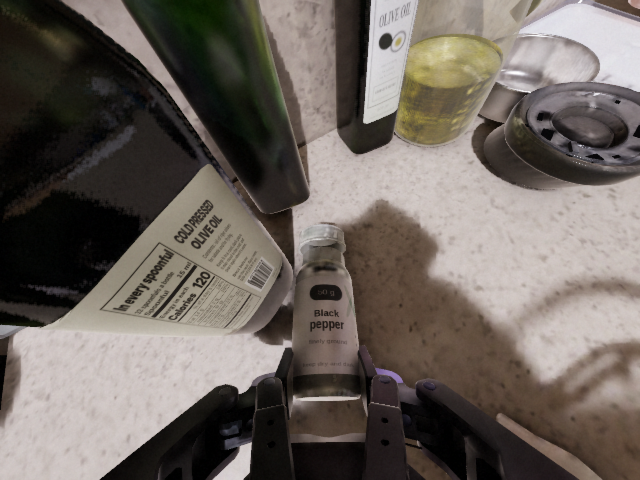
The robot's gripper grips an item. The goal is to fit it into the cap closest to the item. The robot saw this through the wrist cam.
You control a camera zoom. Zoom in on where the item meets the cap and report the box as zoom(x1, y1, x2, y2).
zoom(140, 170, 430, 460)
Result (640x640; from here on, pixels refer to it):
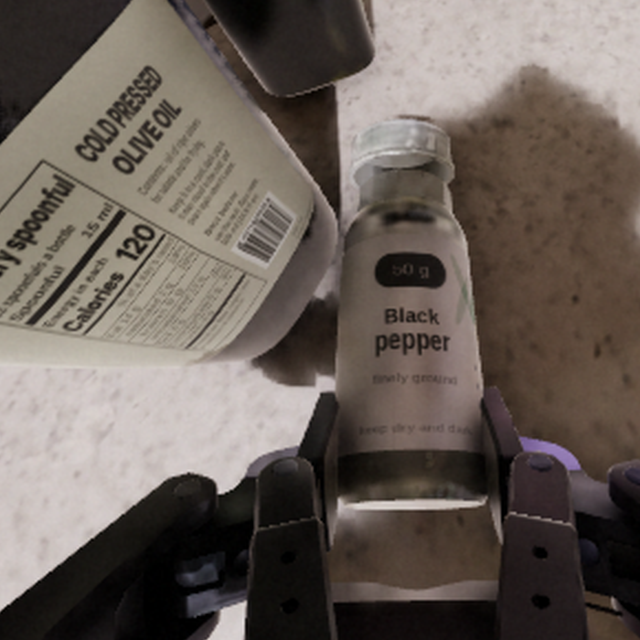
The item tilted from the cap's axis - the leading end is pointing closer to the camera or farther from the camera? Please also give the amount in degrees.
11° farther
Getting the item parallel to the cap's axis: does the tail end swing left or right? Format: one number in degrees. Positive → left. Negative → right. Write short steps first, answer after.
Leading end at (403, 196)
50 mm back along its center line: (407, 321)
If it were straight, that would be at (410, 329)
The difference has a component of 2.6 px left
At about 2.95 px/mm, that's 2.6 / 2.95 = 0.9 mm
Its tail end leans asin(0.9 / 50) = 1° that way, so its leading end points right
=> -1
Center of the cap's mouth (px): (401, 176)
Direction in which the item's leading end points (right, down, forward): [-0.01, -0.77, 0.63]
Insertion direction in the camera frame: [-0.04, -0.88, 0.48]
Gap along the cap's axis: 7.9 mm
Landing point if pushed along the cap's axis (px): (403, 178)
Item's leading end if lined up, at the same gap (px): (402, 194)
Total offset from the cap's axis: 2.4 mm
